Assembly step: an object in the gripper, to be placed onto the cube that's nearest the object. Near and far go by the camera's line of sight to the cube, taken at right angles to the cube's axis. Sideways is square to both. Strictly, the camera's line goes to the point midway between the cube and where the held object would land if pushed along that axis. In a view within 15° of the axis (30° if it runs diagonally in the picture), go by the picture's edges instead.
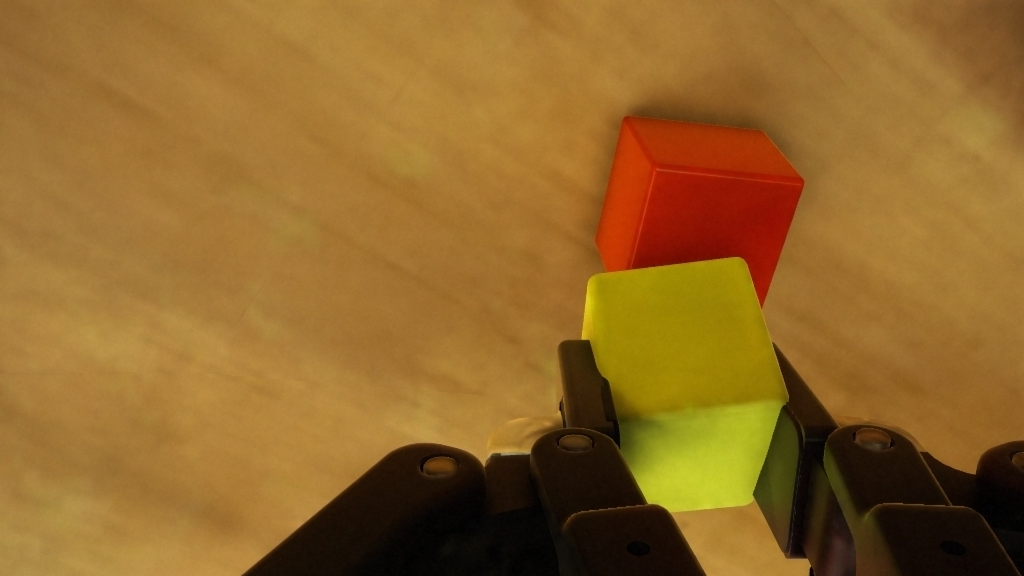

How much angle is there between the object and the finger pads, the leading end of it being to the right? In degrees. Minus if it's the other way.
0
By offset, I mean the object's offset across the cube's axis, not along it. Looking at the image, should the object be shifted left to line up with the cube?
No
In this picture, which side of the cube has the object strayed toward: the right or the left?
It has strayed toward the left.
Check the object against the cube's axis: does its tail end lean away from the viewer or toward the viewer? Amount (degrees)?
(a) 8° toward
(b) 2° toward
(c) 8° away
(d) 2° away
c
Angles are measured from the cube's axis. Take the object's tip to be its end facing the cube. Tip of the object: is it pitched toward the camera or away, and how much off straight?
Toward, 8°
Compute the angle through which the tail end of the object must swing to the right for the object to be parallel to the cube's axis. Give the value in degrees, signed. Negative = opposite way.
10
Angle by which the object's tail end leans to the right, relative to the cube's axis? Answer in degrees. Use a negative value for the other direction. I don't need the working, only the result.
-10
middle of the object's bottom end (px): (656, 318)
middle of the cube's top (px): (711, 244)
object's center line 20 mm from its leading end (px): (672, 399)
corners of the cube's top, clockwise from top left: (652, 165), (808, 180), (763, 315), (618, 305)
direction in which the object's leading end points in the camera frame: [-0.02, -0.69, 0.73]
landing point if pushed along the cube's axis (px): (634, 269)
